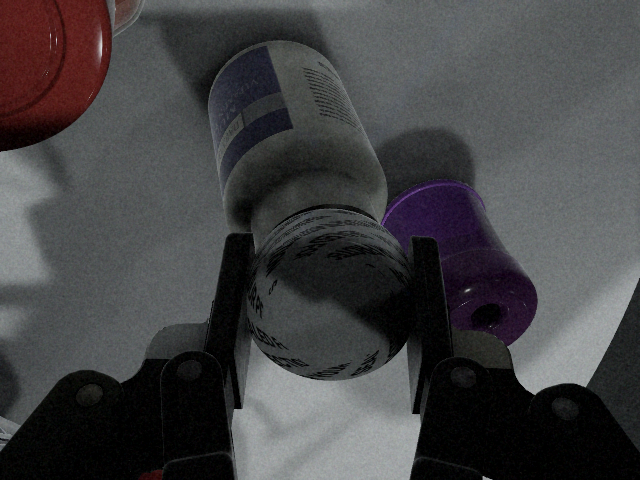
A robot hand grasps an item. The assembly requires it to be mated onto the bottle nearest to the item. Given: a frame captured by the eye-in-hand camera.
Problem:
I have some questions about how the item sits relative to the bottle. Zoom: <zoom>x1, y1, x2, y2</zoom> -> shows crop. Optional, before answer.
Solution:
<zoom>210, 130, 450, 370</zoom>
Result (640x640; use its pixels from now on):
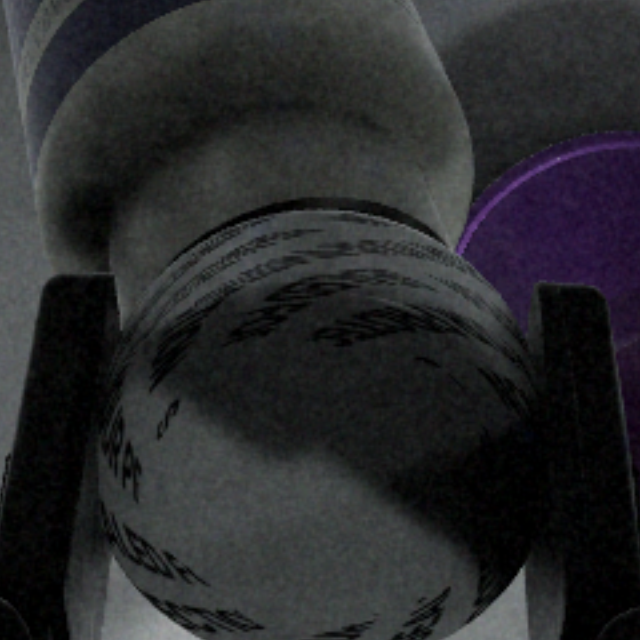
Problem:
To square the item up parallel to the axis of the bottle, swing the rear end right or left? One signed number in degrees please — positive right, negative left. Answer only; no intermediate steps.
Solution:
10
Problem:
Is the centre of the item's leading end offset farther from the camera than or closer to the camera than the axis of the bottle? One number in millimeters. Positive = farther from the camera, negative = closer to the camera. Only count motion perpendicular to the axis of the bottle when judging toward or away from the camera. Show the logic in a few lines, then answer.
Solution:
Leading end at (322, 394), bottle at (301, 335)
Gap along the axis ≈ 8.3 mm
Pushed straight on, it lands at (304, 336)
Its miss has a component of 2.3 px farther from the camera
Scale that way ≈ 7.54 px/mm
Offset = 2.3 / 7.54 = 0.3 mm
So: 0.3
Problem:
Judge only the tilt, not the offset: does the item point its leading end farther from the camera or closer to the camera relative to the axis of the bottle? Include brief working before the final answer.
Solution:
Leading end at (322, 394)
10 mm back along its center line: (319, 450)
If it were straight, that would be at (345, 470)
The difference has a component of 21.6 px closer to the camera
At about 7.67 px/mm, that's 21.6 / 7.67 = 2.8 mm
Its rear end leans asin(2.8 / 10) = 16° that way, so its leading end points farther from the camera
So: farther
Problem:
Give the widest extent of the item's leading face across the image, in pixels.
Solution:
417 px
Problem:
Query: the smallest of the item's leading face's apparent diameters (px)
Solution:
361 px
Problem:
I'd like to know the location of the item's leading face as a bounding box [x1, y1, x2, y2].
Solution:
[114, 205, 531, 566]
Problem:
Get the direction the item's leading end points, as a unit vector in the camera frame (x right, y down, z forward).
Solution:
[0.04, -0.45, 0.89]
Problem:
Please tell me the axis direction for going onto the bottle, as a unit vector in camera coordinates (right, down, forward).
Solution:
[-0.20, -0.64, 0.75]
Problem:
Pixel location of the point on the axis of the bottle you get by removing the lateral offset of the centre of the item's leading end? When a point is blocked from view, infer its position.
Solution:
(319, 393)
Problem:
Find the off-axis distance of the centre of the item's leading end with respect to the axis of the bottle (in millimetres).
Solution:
0.4 mm
